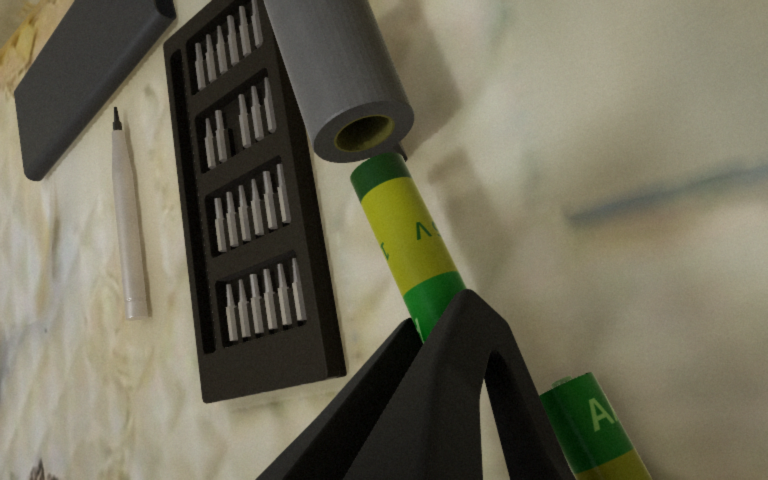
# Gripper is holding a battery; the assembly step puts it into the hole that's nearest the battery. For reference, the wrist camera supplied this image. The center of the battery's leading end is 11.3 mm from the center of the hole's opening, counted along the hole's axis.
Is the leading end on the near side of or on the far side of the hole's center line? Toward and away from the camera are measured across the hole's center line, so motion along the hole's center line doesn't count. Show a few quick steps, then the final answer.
Leading end at (376, 168), hole at (364, 134)
Gap along the axis ≈ 11.3 mm
Pushed straight in, it lands at (362, 130)
Its miss has a component of 4.7 px to the near side
Scale that way ≈ 2.01 px/mm
Offset = 4.7 / 2.01 = 2.3 mm
Answer: near side
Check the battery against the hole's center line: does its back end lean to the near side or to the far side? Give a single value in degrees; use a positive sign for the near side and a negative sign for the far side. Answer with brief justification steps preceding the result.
If it were straight, the battery would be seen about 64° from end-on
It's seen about 64° from end-on
Its back end leans 64 - 64 = 0°
Answer: 0
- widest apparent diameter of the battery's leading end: 57 px
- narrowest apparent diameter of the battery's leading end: 26 px
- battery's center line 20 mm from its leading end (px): (409, 239)
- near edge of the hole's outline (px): (359, 119)
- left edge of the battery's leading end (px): (350, 180)
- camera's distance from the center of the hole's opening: 15.0 cm
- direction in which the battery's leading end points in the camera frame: [-0.39, -0.86, 0.33]
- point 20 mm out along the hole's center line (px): (389, 202)
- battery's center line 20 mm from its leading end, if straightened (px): (403, 241)
